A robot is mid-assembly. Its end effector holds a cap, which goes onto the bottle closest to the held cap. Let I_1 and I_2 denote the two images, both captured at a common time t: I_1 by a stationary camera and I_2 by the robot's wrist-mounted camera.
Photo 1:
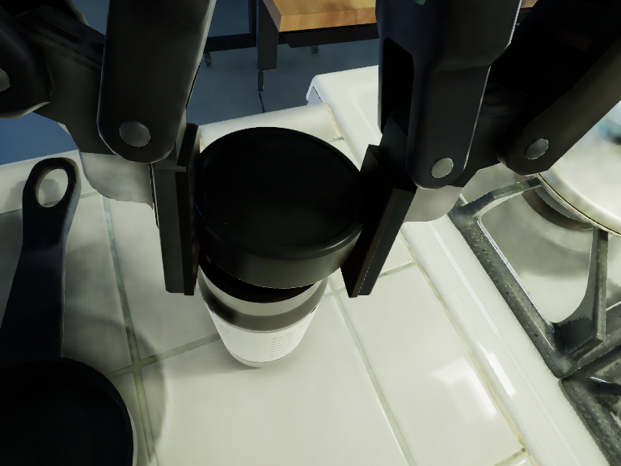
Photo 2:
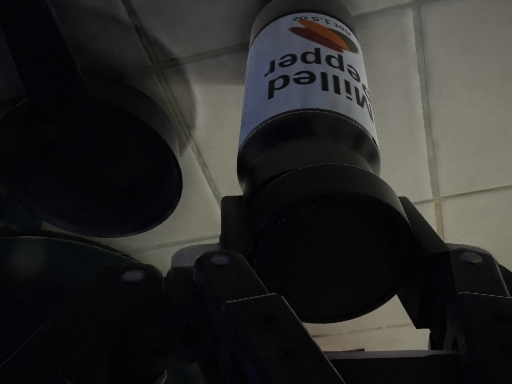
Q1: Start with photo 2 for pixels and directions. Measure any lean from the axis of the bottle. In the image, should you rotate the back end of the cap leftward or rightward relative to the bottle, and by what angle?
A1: Leftward, 6°
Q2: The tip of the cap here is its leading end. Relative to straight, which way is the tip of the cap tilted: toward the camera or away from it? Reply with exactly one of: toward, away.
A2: away
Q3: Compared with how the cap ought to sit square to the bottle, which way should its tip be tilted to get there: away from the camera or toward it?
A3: Toward it
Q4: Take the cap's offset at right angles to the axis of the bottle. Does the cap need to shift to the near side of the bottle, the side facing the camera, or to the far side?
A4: far
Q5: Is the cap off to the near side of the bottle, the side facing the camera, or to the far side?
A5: near
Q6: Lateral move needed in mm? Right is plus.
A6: -3.4 mm
